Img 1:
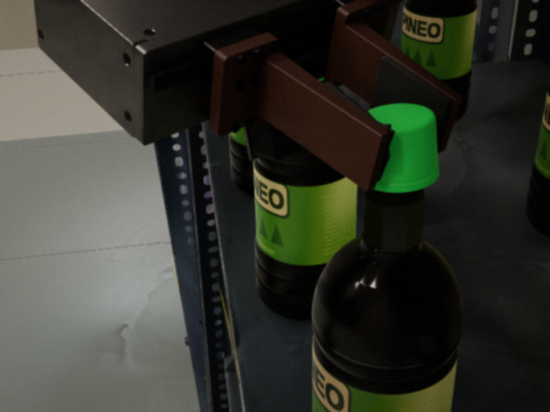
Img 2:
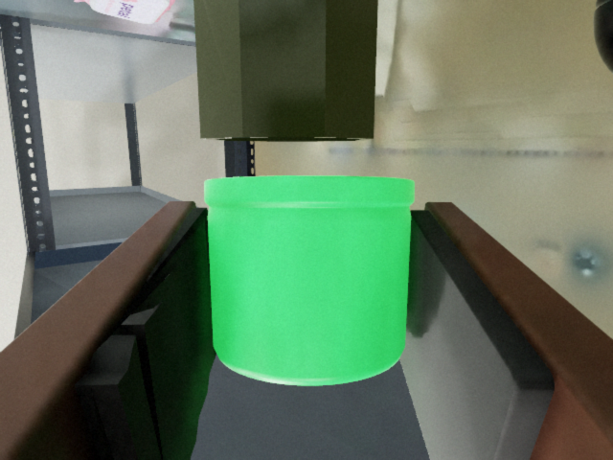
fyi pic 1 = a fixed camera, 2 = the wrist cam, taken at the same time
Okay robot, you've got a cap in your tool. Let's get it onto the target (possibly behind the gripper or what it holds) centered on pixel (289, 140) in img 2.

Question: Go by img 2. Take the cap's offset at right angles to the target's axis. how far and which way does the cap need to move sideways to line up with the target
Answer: 3 mm left
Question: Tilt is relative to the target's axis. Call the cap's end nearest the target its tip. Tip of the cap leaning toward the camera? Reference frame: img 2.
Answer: No
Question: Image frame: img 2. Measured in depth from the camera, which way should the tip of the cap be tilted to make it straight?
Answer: Toward the camera
